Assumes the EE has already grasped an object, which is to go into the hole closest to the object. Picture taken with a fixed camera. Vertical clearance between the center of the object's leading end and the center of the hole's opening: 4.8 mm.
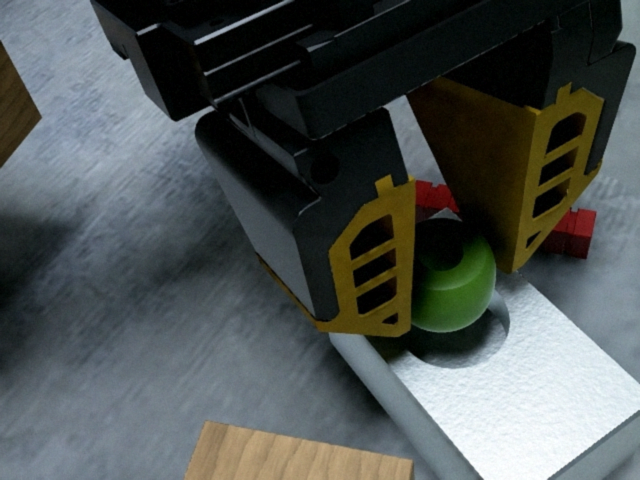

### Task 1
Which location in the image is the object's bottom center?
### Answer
(440, 295)

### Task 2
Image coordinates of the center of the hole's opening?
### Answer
(451, 318)

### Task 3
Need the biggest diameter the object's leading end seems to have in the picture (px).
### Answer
93 px

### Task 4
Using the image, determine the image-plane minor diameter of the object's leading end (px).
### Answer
76 px

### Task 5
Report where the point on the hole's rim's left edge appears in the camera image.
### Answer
(394, 317)

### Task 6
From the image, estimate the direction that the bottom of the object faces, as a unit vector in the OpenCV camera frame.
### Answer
[0.12, 0.61, 0.78]

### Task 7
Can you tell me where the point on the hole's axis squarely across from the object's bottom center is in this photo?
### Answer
(451, 308)

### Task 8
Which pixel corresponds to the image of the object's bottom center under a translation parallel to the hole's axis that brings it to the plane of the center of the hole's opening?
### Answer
(440, 305)

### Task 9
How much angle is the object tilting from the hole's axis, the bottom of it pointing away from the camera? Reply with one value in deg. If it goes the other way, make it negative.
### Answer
1.2

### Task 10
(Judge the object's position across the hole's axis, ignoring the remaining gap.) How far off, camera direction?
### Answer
4.4 mm too far from the camera.

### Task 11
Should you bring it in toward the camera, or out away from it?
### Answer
In toward the camera

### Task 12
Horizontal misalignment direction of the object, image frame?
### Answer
left

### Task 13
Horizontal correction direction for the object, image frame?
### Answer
right
